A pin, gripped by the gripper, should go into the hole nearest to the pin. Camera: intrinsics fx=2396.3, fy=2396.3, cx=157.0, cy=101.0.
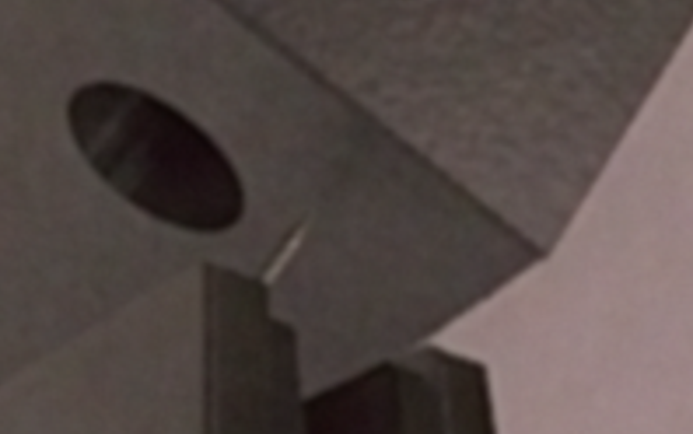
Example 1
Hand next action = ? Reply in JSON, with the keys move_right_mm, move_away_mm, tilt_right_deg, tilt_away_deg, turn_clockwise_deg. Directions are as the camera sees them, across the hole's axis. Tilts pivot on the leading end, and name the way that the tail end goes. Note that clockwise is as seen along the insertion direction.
{"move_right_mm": -9.4, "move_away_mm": 6.8, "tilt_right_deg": 1, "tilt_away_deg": -4, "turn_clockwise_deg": 0}
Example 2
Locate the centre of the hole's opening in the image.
(154, 158)
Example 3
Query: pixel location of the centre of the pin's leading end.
(313, 210)
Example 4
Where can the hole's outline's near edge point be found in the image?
(184, 112)
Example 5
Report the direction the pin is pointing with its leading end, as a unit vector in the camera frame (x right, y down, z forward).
[0.55, -0.70, 0.45]
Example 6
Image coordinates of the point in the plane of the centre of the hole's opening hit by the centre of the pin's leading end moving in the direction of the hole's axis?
(317, 205)
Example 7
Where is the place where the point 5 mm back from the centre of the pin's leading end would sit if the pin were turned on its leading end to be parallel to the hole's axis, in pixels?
(270, 272)
